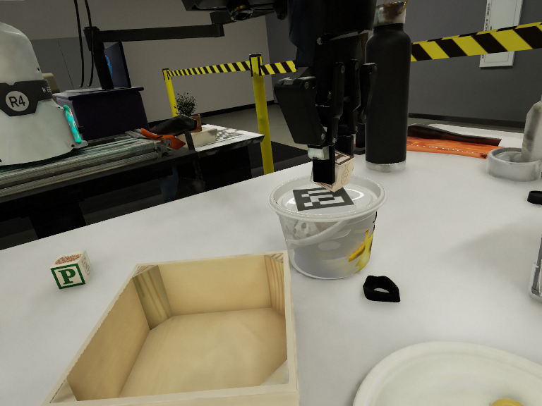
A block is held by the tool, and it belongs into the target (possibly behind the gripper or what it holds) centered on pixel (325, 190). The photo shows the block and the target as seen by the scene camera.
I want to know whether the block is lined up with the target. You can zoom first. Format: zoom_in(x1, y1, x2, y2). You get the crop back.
zoom_in(170, 70, 400, 300)
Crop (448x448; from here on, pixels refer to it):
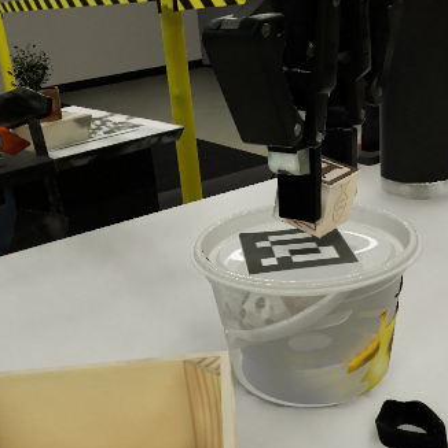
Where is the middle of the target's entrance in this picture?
[302, 235]
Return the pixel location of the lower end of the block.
[310, 218]
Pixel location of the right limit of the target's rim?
[408, 229]
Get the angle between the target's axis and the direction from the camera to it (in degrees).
68
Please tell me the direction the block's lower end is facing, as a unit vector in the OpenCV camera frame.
[-0.08, 0.84, 0.53]
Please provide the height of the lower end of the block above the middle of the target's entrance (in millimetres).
9.1
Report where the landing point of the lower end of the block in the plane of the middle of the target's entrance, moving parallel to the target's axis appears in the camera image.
[311, 235]
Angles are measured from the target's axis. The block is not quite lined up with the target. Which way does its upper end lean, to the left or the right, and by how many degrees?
To the right, 12°
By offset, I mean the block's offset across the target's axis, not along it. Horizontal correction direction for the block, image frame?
left
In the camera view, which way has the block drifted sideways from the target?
To the right
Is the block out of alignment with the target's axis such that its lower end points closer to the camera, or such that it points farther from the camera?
farther
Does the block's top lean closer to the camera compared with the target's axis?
yes
